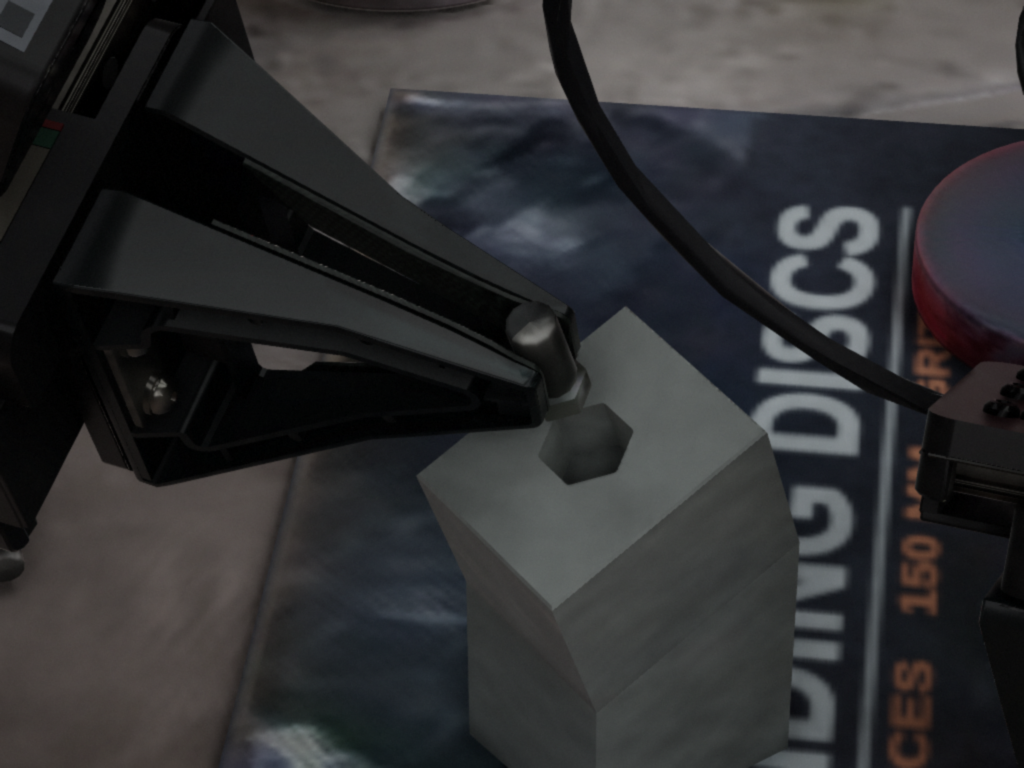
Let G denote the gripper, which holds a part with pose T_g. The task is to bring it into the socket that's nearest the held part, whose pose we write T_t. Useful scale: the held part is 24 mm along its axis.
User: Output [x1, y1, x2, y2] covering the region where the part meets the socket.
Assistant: [430, 230, 710, 510]
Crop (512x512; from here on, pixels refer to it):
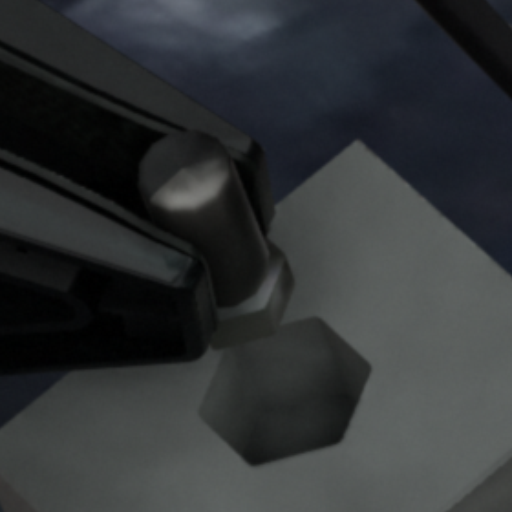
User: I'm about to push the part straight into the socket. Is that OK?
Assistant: Yes. It's lined up and straight, so push it straight in.
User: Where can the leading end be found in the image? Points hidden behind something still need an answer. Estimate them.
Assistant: [238, 304]
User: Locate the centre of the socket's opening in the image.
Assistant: [284, 390]
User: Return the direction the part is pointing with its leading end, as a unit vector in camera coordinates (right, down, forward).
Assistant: [0.24, 0.52, 0.82]
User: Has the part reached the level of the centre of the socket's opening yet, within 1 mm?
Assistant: no
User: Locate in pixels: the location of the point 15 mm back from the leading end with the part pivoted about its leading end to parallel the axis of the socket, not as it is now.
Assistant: [205, 218]
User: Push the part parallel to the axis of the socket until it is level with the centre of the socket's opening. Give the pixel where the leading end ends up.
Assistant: [270, 386]
